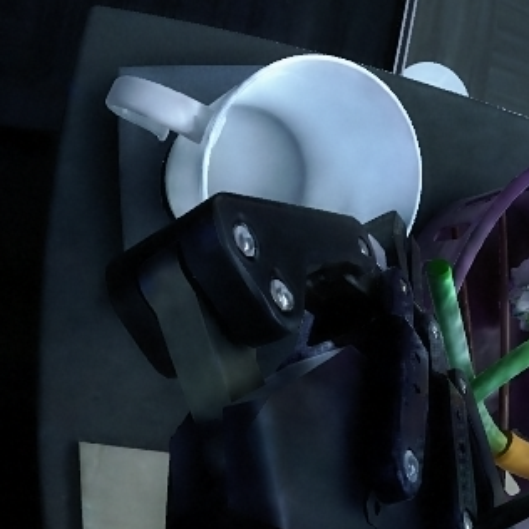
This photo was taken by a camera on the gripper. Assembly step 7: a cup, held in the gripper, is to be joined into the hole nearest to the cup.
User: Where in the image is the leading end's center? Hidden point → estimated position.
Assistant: (235, 177)
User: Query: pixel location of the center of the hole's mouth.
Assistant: (231, 183)
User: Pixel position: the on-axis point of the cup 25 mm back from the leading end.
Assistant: (256, 177)
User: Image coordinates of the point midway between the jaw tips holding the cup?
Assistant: (381, 240)
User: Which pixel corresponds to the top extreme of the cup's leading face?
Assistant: (233, 103)
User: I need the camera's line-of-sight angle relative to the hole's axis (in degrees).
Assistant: 7.9°
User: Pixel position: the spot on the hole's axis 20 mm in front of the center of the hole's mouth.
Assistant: (237, 187)
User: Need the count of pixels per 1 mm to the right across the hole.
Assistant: 2.2
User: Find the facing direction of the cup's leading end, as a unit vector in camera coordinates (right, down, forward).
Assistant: [-0.48, -0.10, 0.87]
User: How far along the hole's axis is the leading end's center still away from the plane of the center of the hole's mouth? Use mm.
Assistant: Unclear from nearly end-on: about 0 to 18 mm. A look from the side would help.
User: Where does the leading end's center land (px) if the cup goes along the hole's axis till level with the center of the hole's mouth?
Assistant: (233, 175)
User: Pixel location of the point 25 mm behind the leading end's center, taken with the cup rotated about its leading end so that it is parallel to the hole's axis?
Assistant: (243, 181)
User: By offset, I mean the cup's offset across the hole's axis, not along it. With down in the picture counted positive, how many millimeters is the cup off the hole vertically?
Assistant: -3.4 mm
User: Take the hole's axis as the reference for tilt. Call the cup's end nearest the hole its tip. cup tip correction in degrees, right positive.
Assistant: 11.9
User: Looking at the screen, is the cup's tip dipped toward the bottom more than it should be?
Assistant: Yes
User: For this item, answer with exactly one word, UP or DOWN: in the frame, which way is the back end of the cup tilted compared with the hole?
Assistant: UP
